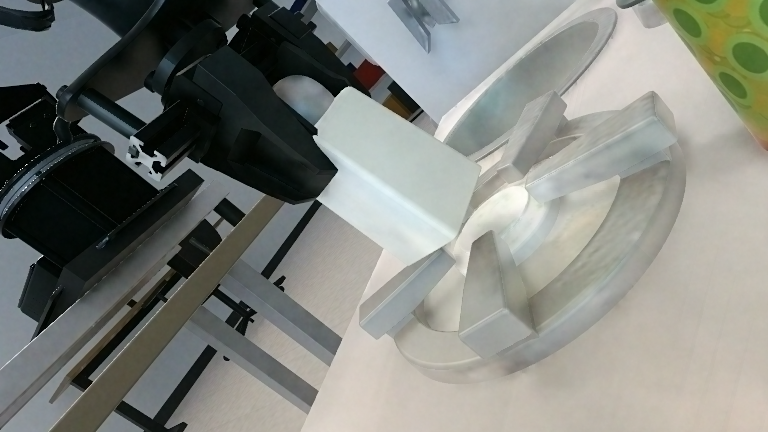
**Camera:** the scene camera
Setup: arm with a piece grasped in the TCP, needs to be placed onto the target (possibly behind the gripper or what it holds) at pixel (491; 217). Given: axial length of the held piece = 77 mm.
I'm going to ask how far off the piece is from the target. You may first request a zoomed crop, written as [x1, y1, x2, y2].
[190, 32, 590, 432]
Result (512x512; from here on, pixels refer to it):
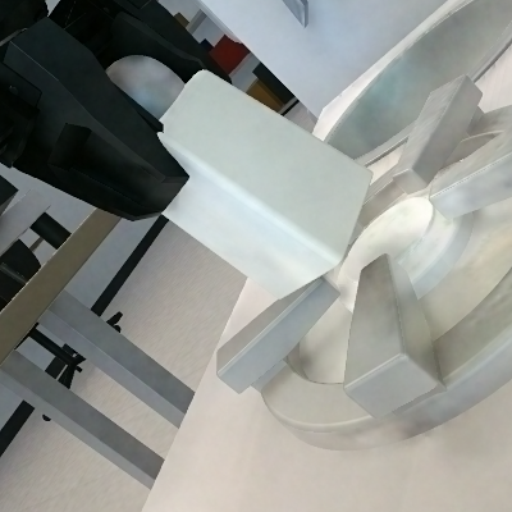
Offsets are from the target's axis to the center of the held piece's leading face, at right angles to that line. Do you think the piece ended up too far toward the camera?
Yes
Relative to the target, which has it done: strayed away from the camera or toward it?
toward
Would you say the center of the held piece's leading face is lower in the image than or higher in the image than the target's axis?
Lower
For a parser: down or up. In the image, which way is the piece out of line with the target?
down
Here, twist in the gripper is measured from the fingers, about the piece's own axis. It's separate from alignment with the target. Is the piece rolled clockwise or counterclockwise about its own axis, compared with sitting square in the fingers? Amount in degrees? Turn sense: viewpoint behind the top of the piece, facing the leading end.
Clockwise, 13°
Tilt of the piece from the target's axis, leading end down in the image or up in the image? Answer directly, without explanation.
Up
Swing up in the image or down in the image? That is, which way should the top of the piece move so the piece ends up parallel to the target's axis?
Up
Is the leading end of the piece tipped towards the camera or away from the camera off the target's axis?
Towards
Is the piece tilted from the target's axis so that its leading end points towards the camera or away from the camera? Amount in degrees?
Towards, 2°
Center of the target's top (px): (385, 237)
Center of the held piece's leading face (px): (325, 237)
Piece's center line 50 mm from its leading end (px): (182, 141)
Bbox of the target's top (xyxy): [343, 196, 431, 281]
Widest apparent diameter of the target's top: 114 px
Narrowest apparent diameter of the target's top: 47 px
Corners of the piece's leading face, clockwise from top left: (312, 218), (376, 169), (342, 264), (277, 302)
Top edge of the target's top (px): (426, 196)
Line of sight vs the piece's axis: 73°
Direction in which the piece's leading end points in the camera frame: [0.82, 0.54, 0.18]
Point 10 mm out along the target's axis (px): (364, 217)
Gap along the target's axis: 18.6 mm
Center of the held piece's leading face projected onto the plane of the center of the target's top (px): (367, 277)
